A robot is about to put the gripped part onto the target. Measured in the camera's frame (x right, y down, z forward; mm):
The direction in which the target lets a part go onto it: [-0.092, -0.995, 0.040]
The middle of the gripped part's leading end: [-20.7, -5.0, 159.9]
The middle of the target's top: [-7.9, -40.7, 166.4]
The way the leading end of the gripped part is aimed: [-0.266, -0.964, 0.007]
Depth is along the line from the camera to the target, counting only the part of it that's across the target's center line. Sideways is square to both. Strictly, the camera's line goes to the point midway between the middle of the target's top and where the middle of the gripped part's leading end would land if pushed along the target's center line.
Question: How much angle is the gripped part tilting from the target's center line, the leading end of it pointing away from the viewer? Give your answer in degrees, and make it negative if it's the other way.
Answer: -1
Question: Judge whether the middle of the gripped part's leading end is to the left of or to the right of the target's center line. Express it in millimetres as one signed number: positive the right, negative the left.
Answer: -16
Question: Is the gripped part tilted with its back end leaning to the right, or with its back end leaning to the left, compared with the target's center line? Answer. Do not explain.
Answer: Right
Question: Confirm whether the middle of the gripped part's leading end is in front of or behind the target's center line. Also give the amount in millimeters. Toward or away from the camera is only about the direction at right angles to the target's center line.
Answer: 4 mm in front
